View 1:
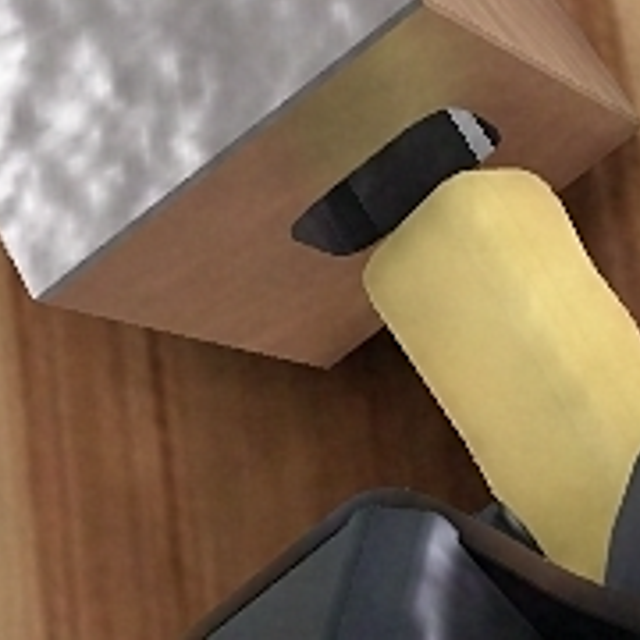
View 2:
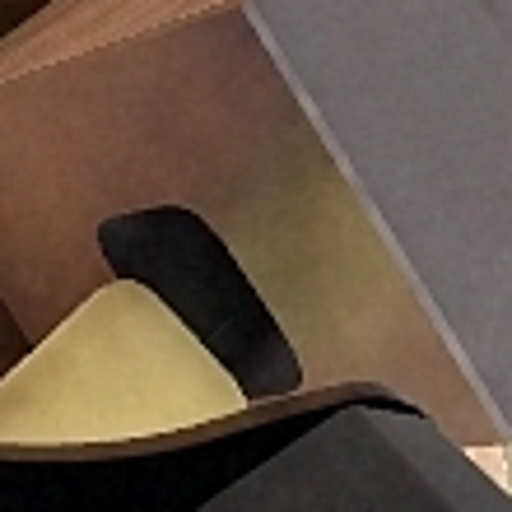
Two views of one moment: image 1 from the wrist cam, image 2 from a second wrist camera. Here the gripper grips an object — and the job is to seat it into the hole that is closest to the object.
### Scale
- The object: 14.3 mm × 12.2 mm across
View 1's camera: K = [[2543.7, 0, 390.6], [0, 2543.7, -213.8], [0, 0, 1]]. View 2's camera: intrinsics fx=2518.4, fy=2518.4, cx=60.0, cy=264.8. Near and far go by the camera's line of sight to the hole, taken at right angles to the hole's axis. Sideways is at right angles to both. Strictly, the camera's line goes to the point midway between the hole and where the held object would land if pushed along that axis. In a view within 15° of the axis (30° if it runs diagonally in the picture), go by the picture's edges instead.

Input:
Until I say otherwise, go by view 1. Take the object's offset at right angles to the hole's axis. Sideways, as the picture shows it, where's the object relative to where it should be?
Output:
Too far right

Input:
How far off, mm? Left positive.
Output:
-1.7 mm

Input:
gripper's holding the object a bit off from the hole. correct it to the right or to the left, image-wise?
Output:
to the left

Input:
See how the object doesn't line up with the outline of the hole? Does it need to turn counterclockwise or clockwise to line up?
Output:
clockwise
